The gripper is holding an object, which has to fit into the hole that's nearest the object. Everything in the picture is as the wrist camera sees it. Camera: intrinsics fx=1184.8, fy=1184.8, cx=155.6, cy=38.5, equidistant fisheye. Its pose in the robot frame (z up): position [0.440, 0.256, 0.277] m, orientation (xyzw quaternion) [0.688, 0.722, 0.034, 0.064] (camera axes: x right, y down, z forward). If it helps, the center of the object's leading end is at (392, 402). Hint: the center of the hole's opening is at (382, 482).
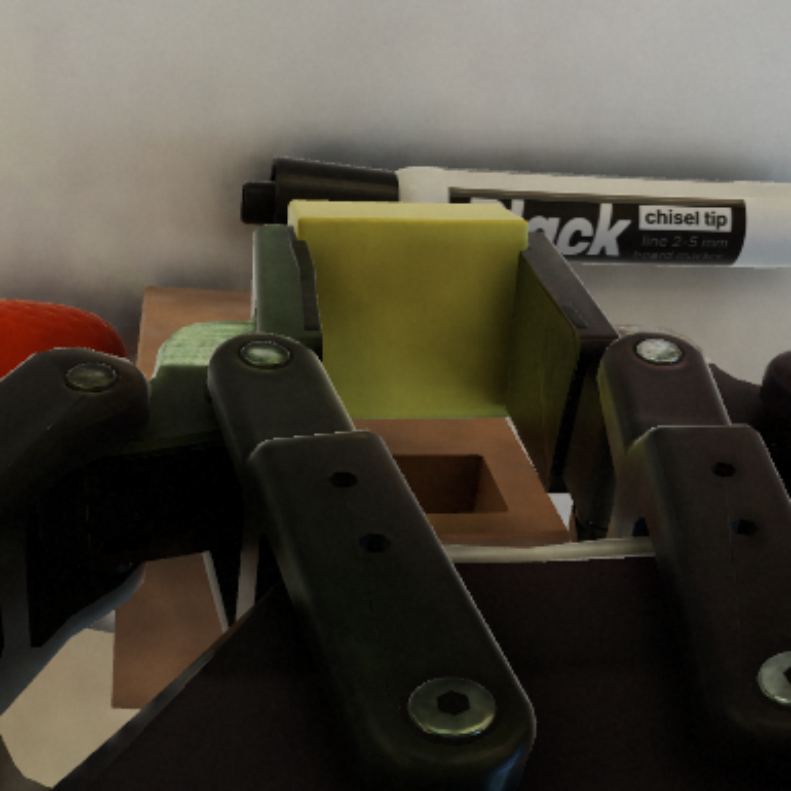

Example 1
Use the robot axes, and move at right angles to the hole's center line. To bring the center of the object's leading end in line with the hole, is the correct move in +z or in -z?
+z
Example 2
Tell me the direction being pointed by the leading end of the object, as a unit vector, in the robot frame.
[0.99, 0.02, 0.12]
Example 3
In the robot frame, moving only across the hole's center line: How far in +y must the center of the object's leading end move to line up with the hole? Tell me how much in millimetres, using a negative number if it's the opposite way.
-1
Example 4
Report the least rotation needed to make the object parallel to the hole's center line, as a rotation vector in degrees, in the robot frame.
[0, 7, -1]
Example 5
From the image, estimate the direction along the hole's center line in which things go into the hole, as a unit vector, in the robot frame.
[1.00, 0.00, 0.00]
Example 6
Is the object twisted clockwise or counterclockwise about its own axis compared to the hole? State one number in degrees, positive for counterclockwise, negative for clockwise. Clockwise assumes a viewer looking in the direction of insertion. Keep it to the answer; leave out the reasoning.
0
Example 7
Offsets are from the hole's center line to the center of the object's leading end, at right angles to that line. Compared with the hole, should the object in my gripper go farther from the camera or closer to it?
It should go closer to the camera.
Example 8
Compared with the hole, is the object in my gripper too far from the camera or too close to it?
It's too far from the camera.
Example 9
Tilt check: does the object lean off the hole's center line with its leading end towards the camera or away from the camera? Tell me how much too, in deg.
Towards, 7 degrees
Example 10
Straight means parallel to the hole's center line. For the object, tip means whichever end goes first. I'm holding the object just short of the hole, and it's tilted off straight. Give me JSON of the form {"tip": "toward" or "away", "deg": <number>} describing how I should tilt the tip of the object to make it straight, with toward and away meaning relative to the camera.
{"tip": "away", "deg": 7}
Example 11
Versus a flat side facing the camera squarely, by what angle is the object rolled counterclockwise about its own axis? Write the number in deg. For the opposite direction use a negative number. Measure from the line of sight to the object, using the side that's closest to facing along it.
11
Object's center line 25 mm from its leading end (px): (404, 233)
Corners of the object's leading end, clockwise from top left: (278, 384), (486, 385), (513, 418), (287, 419)
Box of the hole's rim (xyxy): [262, 452, 510, 512]
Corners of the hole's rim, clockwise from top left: (262, 452), (482, 454), (510, 512), (269, 512)
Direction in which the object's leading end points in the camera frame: [-0.03, 1.00, 0.02]
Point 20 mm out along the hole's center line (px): (398, 356)
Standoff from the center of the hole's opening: 10 mm
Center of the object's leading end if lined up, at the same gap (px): (391, 419)
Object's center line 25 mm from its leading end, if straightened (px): (411, 239)
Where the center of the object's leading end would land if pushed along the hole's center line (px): (384, 464)
